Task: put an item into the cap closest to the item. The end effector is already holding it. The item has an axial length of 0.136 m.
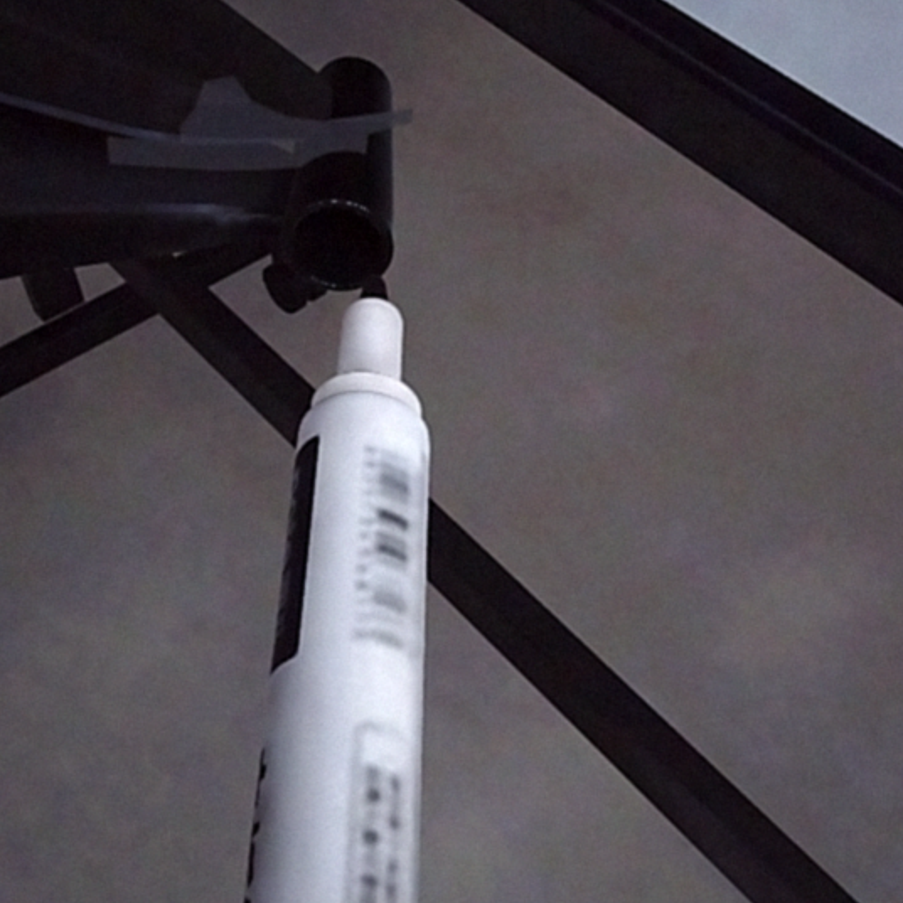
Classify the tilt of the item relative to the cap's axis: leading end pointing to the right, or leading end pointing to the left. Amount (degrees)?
0.3° right
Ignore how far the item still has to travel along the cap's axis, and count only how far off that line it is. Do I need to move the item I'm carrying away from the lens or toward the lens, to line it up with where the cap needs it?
I need to move it toward the lens.
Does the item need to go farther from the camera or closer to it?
Closer to the camera, by 1.7 mm.
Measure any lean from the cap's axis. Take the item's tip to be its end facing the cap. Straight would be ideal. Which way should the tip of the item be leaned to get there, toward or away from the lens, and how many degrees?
Away from the lens, 3.0°
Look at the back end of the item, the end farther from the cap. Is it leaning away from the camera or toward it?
Away
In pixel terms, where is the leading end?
(375, 277)
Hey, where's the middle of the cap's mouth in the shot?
(337, 247)
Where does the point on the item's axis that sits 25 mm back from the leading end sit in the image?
(365, 424)
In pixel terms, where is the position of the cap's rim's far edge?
(335, 284)
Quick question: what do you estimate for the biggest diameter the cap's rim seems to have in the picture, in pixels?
93
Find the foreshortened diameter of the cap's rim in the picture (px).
75
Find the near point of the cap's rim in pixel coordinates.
(339, 209)
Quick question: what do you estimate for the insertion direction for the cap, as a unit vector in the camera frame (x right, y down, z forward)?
[-0.01, -0.78, 0.63]
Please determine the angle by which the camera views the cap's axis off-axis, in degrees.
37.4
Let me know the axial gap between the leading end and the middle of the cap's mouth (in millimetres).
3.0
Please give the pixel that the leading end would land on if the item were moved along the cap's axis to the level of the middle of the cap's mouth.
(376, 262)
